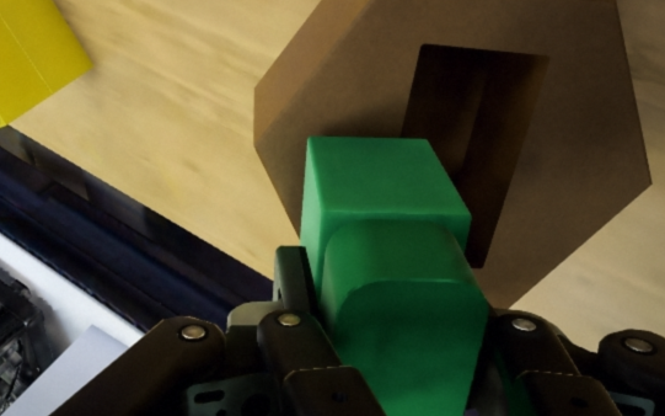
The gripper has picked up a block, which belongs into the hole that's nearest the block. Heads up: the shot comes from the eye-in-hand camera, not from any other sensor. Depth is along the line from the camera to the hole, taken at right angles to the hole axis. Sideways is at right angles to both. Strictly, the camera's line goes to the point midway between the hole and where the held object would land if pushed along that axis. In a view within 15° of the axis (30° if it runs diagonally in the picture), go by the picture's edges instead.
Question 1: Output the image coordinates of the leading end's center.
(355, 239)
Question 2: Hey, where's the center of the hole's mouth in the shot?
(454, 165)
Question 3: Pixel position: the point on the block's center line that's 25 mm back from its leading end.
(370, 295)
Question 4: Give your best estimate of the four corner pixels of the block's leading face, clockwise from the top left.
(307, 135), (428, 138), (396, 327), (293, 324)
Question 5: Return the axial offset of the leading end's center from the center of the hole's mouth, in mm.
2.8
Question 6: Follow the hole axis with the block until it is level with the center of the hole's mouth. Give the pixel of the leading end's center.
(354, 234)
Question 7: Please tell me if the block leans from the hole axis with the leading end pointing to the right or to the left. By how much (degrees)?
0°
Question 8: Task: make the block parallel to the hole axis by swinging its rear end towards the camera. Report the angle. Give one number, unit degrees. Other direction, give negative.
1
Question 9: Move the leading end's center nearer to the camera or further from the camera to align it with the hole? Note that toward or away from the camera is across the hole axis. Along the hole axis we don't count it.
Nearer
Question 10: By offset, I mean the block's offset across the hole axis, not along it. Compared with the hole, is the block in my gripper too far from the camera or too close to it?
It's too far from the camera.
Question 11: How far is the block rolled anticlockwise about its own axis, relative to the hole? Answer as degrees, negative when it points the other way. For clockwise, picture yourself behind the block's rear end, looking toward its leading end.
4
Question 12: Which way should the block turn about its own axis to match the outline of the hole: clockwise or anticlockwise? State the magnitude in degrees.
4° clockwise
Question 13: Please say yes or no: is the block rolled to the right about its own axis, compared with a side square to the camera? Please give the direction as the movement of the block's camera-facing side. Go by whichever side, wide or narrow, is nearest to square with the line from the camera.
Yes
